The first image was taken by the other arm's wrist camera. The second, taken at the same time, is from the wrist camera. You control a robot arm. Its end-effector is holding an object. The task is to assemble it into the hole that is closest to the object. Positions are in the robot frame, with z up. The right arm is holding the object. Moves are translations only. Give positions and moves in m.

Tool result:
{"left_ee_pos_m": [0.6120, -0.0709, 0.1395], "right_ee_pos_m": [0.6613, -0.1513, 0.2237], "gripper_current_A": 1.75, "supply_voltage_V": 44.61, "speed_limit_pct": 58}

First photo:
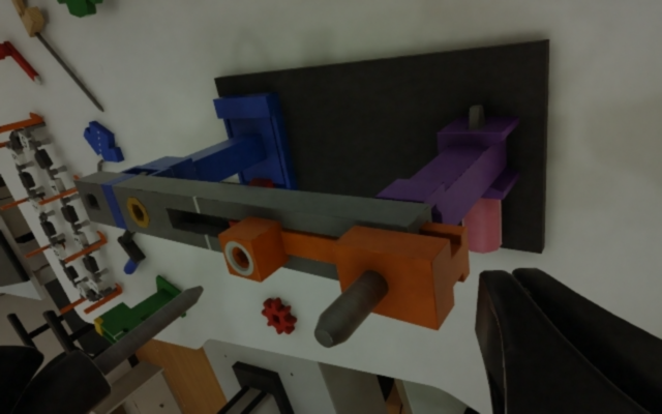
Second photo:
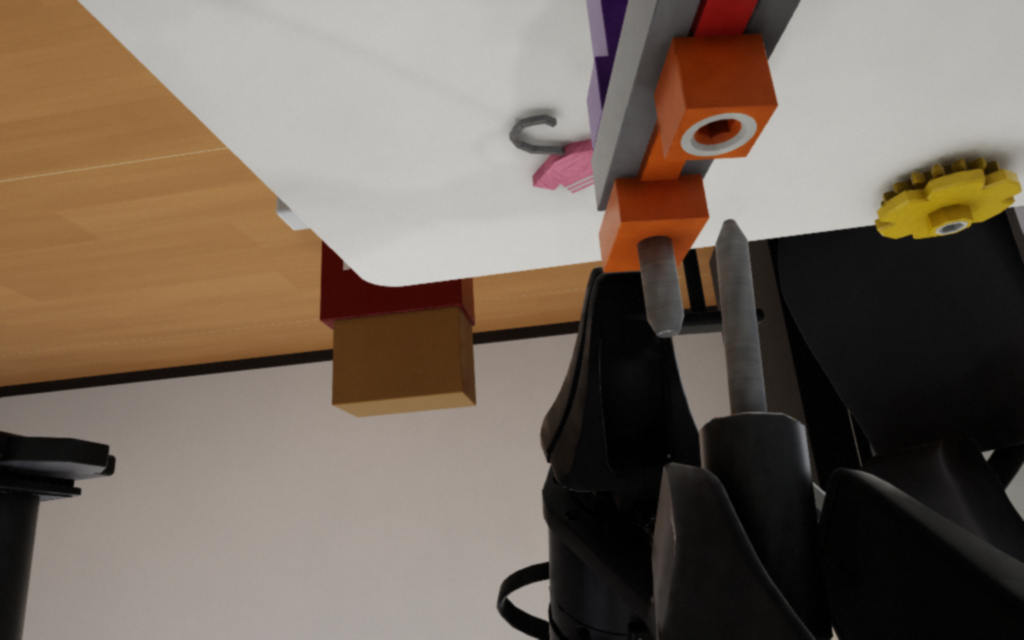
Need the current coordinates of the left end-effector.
[0.6120, -0.0709, 0.1395]
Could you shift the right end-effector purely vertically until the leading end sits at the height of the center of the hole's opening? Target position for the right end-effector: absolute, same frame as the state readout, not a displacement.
[0.6613, -0.1513, 0.2047]
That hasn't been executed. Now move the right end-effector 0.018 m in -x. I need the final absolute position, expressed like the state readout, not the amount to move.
[0.6433, -0.1513, 0.2237]
